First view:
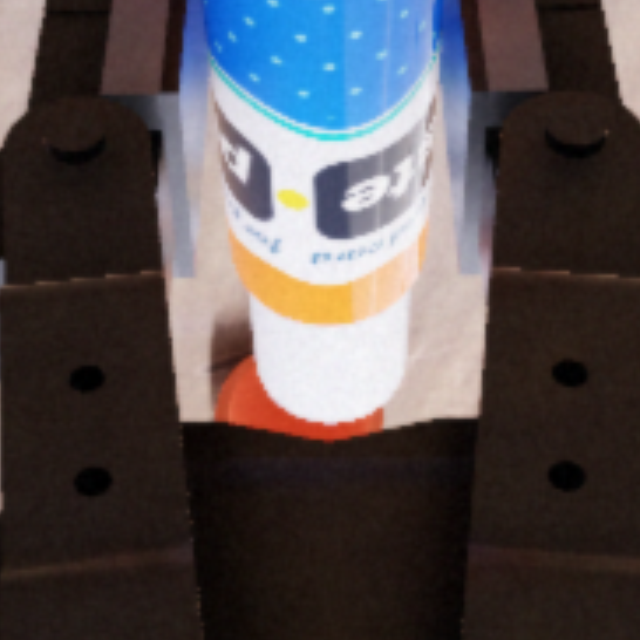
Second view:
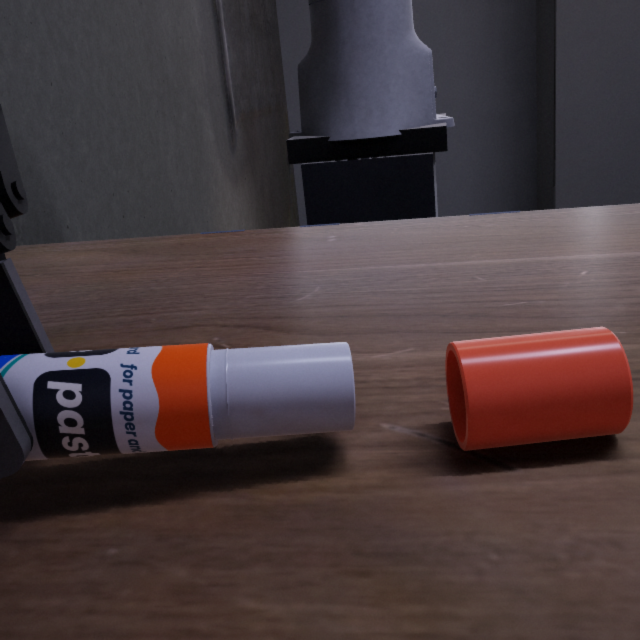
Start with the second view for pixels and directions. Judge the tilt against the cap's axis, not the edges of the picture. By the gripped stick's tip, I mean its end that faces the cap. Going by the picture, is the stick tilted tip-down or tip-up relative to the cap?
tip-down
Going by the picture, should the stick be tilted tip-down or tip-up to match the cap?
tip-up
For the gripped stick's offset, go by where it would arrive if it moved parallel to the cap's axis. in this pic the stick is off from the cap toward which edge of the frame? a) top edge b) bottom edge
a
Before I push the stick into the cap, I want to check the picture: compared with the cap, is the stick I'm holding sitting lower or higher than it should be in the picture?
higher
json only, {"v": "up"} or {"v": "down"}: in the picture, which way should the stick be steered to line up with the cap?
{"v": "down"}
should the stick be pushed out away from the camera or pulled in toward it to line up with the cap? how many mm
pulled in toward the camera, 1.6 mm
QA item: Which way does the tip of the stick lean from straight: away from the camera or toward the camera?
The tip leans 5° away from the camera.
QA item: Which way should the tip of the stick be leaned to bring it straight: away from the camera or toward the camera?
The tip should be leaned 5° toward the camera.
